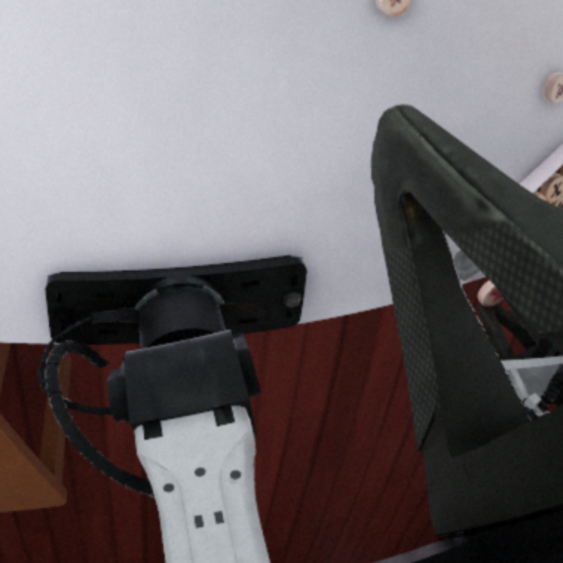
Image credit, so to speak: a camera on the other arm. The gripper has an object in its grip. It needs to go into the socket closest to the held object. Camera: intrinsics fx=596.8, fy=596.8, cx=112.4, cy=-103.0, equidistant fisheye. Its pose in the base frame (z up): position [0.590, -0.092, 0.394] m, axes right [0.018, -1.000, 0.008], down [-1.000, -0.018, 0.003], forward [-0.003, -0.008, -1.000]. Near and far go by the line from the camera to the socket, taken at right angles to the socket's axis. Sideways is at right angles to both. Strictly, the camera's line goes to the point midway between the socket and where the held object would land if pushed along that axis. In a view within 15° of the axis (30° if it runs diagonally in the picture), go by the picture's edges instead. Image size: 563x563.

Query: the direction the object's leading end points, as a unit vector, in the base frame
[0.11, -0.03, -0.99]

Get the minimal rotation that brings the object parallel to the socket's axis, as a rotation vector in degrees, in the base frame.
[2, 6, 0]

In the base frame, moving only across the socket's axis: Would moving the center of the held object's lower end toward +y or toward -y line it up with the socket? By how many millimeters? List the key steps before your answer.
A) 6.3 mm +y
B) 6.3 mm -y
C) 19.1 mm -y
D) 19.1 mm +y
Move to the right ≈ 4.6 mm, along [0.71, -0.70, 0.00]
Move further from the camera ≈ 4.4 mm, along [-0.70, -0.71, 0.00]
y: 4.6 × -0.7 + 4.4 × -0.71 = -6.3 mm
Answer: B

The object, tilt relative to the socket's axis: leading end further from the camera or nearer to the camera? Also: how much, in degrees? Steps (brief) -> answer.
Leading end at (491, 287)
10 mm back along its center line: (496, 295)
If it were straight, that would be at (497, 294)
The difference has a component of 0.4 px further from the camera
At about 0.68 px/mm, that's 0.4 / 0.68 = 0.6 mm
Its rear end leans asin(0.6 / 10) = 3° that way, so its leading end points nearer to the camera
Answer: 3° nearer
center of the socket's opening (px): (471, 259)
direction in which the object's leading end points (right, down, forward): [0.02, -0.11, 0.99]
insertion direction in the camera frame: [-0.01, 0.00, 1.00]
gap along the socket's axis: 43.0 mm
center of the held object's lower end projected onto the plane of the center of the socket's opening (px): (465, 261)
